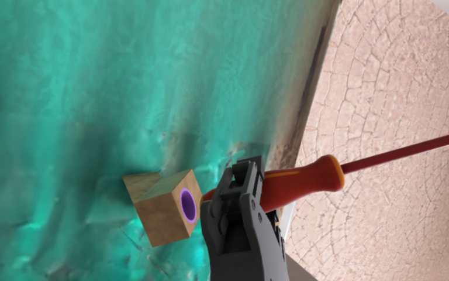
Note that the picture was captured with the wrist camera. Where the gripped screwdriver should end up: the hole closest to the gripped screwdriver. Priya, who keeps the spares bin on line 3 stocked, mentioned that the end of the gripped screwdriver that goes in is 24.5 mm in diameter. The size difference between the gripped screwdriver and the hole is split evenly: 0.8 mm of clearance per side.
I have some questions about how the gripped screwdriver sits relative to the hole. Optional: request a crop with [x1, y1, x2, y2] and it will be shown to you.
[130, 81, 330, 281]
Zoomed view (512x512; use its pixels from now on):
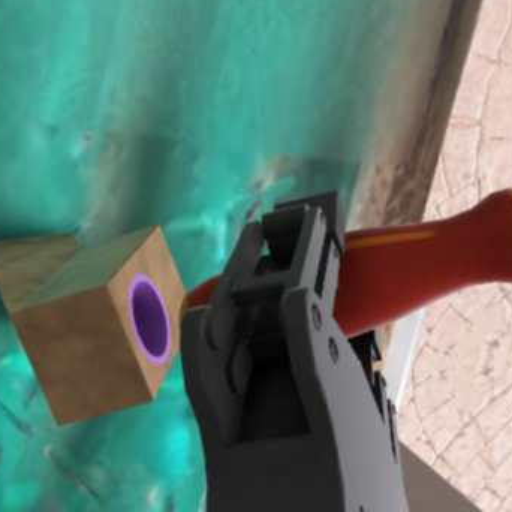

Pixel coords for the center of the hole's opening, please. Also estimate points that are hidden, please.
[150, 318]

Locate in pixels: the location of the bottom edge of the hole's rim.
[159, 357]

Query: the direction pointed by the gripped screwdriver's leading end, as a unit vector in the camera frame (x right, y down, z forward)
[-0.93, 0.31, 0.18]

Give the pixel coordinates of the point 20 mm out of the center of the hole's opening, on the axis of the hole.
[204, 302]

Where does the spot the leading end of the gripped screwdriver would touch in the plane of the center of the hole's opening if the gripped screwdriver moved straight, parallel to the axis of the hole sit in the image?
[113, 348]

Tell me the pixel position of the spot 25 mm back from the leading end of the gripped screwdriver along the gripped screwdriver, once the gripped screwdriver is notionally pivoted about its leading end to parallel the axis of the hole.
[265, 305]

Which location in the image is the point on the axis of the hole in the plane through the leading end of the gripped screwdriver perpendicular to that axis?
[211, 300]

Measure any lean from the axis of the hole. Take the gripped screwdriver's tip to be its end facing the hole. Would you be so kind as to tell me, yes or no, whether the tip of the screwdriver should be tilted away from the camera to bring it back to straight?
Yes

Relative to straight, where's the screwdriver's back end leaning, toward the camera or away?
It's leaning away from the camera.

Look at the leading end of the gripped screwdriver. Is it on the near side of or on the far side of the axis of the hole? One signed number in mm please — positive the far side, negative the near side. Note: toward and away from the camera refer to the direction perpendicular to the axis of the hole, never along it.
-31

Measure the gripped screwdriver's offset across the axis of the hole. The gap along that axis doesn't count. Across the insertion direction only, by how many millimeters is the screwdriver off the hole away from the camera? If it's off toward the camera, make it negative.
-31 mm

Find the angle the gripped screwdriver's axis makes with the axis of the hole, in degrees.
2
